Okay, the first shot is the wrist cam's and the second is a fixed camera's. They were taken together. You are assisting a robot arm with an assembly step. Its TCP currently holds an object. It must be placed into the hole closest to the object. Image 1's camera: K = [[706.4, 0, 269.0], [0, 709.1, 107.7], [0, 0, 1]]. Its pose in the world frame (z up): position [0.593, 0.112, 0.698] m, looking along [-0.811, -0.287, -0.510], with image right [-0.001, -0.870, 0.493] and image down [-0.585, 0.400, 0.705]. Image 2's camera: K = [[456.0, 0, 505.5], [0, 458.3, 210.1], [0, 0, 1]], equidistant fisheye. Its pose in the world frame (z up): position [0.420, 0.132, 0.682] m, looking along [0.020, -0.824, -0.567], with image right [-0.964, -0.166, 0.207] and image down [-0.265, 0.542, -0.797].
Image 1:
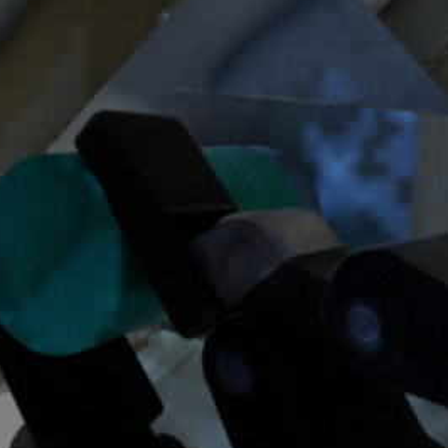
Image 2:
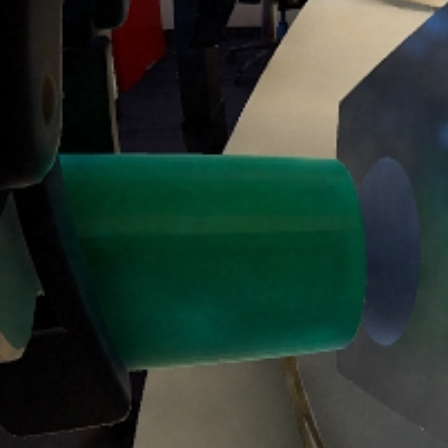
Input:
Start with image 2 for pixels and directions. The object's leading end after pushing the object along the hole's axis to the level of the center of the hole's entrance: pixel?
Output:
(377, 255)
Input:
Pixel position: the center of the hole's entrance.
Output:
(378, 251)
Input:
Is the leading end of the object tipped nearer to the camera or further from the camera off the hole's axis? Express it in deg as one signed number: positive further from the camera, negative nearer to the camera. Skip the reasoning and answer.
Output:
+1.3
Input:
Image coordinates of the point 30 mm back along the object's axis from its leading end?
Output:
(154, 260)
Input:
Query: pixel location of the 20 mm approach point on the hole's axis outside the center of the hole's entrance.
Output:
(264, 249)
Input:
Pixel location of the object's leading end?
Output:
(333, 254)
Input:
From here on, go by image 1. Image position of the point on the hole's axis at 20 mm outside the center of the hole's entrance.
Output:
(216, 222)
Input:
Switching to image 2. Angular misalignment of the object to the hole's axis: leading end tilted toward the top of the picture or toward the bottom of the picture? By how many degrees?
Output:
up, 3.2°
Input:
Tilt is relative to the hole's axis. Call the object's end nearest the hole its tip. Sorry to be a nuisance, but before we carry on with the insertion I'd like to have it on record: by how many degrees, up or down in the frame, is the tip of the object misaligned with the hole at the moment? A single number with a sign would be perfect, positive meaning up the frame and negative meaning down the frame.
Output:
+3.2°
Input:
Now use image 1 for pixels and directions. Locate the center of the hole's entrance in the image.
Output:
(257, 213)
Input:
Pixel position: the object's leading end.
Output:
(240, 214)
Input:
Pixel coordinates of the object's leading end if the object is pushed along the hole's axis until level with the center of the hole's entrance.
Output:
(255, 210)
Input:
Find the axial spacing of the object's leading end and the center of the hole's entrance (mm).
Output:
8.1 mm
